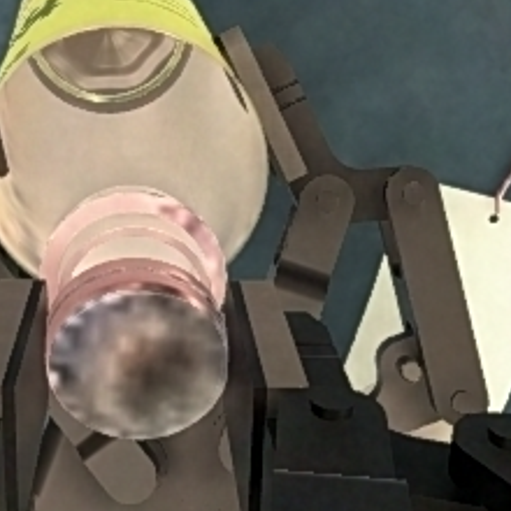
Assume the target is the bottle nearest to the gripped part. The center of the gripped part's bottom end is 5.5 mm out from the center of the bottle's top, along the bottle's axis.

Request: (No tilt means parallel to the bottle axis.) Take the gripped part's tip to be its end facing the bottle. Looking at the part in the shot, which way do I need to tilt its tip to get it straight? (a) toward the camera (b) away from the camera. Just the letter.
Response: b
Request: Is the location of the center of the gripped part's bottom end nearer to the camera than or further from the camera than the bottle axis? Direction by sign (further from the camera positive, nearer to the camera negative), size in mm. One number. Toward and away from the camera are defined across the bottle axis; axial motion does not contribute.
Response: 3.9
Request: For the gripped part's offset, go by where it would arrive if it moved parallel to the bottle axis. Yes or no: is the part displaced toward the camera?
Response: No
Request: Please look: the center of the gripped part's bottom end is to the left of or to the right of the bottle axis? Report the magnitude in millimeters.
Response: 0.3 mm right
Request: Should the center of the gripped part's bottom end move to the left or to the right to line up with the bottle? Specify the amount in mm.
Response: 0.3 mm left
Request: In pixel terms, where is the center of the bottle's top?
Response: (135, 299)
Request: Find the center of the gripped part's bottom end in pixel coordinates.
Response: (135, 337)
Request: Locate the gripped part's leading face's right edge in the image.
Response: (226, 339)
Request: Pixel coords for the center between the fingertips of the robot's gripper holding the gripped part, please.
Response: (136, 356)
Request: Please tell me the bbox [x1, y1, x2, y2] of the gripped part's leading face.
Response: [44, 256, 226, 412]
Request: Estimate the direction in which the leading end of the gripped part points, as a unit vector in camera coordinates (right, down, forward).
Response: [-0.03, -0.41, 0.91]
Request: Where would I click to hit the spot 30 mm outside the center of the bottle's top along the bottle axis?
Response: (131, 395)
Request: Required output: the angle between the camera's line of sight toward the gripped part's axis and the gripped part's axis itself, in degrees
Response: 32
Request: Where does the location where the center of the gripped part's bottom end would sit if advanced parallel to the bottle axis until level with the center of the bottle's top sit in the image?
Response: (136, 321)
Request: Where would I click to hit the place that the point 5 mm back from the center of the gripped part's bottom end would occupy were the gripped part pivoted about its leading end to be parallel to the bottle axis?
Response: (135, 352)
